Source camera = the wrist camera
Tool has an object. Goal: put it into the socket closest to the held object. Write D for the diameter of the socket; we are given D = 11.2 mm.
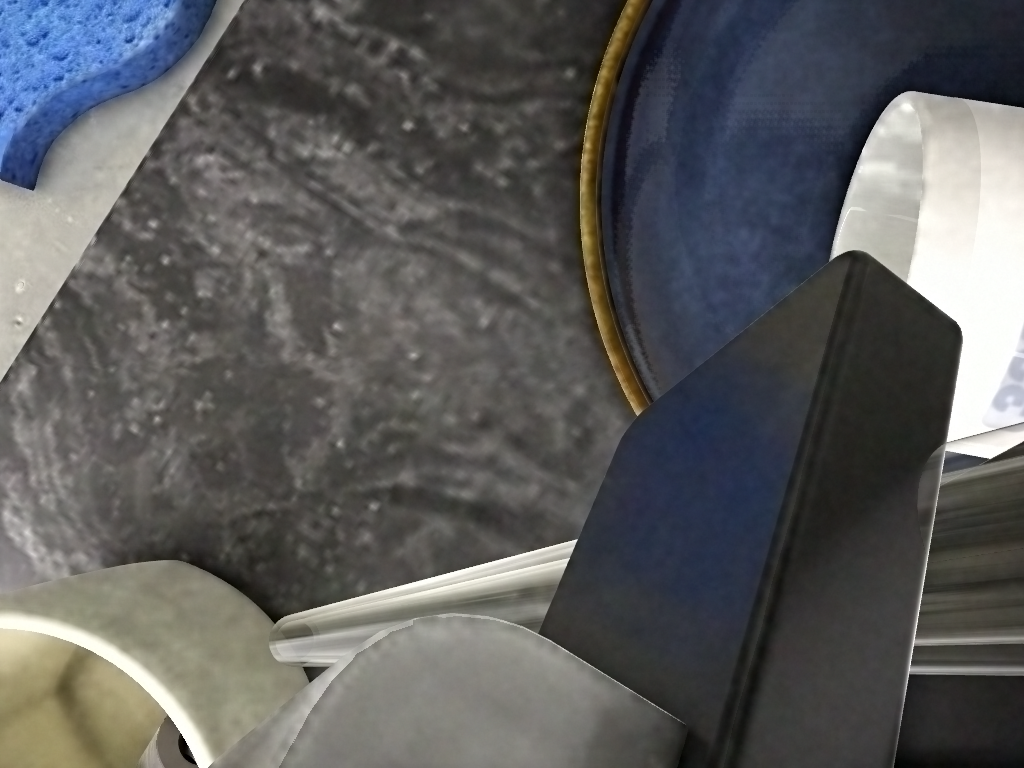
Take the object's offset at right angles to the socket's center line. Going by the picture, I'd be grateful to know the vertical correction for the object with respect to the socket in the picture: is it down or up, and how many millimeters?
Down, 2.4 mm
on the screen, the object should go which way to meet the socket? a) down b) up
a
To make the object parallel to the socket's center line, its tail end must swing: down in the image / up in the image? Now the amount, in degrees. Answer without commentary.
18° up
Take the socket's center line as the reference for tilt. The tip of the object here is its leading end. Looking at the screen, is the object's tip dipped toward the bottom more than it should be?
No
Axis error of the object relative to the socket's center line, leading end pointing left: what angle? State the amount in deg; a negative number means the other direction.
-3
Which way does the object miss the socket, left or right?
right
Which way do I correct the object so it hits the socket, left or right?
left
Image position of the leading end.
[294, 640]
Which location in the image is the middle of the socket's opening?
[201, 741]
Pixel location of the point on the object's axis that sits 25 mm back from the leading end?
[316, 637]
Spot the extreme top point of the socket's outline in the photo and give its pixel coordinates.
[205, 718]
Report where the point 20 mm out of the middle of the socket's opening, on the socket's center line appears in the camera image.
[218, 718]
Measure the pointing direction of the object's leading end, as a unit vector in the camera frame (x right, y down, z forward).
[-0.33, 0.23, 0.92]
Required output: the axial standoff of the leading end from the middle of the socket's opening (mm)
69.5
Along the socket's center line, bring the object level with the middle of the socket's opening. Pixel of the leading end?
[221, 733]
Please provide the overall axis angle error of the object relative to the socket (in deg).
19
